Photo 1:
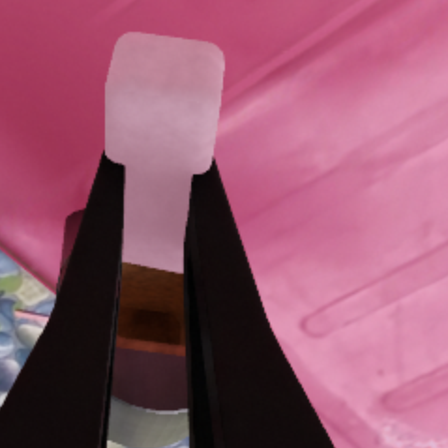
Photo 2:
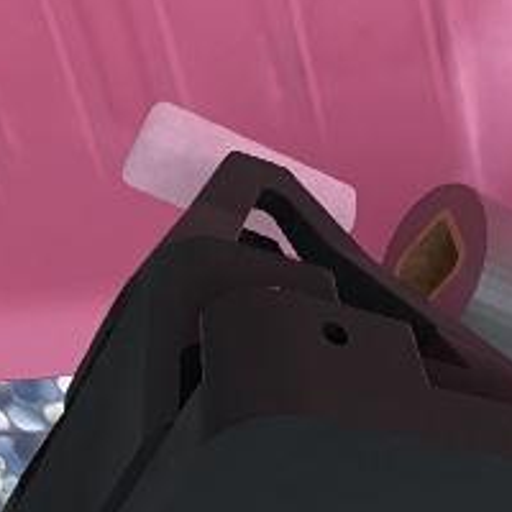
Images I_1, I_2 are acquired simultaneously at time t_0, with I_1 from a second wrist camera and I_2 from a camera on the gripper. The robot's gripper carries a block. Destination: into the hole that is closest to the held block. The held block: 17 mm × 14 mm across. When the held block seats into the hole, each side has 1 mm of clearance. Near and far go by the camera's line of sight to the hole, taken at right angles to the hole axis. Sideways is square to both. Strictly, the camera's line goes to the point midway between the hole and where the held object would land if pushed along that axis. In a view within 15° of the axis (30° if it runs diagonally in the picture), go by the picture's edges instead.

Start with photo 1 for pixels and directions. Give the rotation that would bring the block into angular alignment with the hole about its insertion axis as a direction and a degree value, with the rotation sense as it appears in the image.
anticlockwise 6.9 deg
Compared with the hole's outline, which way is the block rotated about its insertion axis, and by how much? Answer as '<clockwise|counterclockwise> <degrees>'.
clockwise 6.9
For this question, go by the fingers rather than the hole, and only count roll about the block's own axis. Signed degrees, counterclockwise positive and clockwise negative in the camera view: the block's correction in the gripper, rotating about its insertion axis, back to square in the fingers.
7.4°
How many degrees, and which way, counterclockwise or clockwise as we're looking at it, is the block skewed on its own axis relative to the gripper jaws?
7.4 degrees clockwise
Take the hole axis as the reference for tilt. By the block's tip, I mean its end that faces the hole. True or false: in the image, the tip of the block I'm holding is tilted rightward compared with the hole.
True
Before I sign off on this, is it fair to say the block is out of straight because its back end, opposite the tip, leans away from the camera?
Yes
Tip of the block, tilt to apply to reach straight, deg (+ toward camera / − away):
-6.5°
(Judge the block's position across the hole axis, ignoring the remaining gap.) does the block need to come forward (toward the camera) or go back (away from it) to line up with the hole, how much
forward, 3.3 mm
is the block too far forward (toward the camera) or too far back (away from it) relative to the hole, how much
too far back, 3.3 mm
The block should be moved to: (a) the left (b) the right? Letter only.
b
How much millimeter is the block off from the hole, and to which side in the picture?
4.4 mm to the left
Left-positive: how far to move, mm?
-4.4 mm
